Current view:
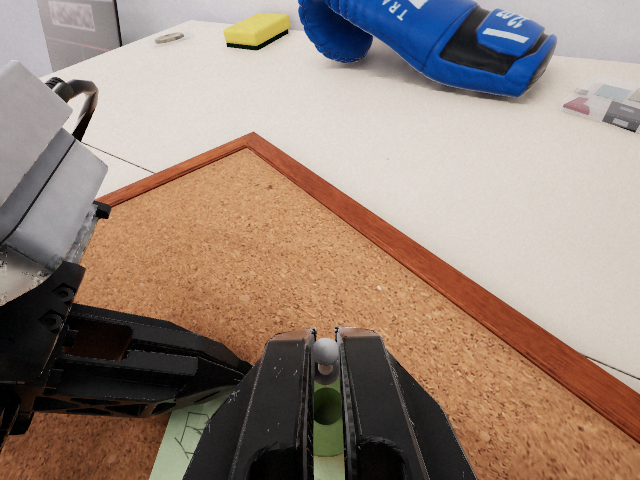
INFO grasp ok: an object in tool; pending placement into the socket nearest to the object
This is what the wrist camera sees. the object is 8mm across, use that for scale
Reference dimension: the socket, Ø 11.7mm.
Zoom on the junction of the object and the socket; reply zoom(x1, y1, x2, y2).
zoom(290, 340, 410, 460)
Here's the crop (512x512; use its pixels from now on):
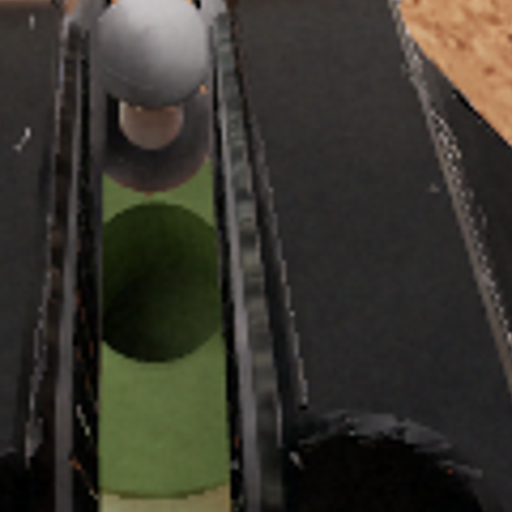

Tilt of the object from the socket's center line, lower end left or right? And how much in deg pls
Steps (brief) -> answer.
Lower end at (148, 198)
20 mm back along its center line: (152, 70)
If it were straight, that would be at (120, 62)
The difference has a component of 29.3 px right
At about 17.2 px/mm, that's 29.3 / 17.2 = 1.7 mm
Its rear end leans asin(1.7 / 20) = 5° that way, so its lower end points left
Answer: Left, 5 degrees

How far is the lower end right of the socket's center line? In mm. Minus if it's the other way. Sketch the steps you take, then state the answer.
Lower end at (148, 198), socket at (155, 279)
Gap along the axis ≈ 15.9 mm
Pushed straight in, it lands at (165, 282)
Its miss has a component of 9.5 px right
Scale that way ≈ 13.24 px/mm
Offset = 9.5 / 13.24 = 0.7 mm
Answer: 0.7

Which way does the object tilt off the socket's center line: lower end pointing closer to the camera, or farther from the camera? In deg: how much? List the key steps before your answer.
Lower end at (148, 198)
20 mm back along its center line: (152, 70)
If it were straight, that would be at (120, 62)
The difference has a component of 15.2 px closer to the camera
At about 16.16 px/mm, that's 15.2 / 16.16 = 0.9 mm
Its rear end leans asin(0.9 / 20) = 3° that way, so its lower end points farther from the camera
Answer: Farther, 3 degrees

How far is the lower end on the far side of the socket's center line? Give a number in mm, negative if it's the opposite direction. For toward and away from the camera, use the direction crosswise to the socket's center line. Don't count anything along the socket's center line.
-0.3

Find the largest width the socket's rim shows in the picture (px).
161 px

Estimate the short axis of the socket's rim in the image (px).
152 px

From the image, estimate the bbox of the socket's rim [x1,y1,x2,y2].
[79, 202, 231, 362]

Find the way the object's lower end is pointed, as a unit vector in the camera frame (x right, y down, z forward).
[0.00, 0.68, 0.73]

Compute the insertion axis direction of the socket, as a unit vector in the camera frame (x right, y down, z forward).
[0.09, 0.70, 0.71]
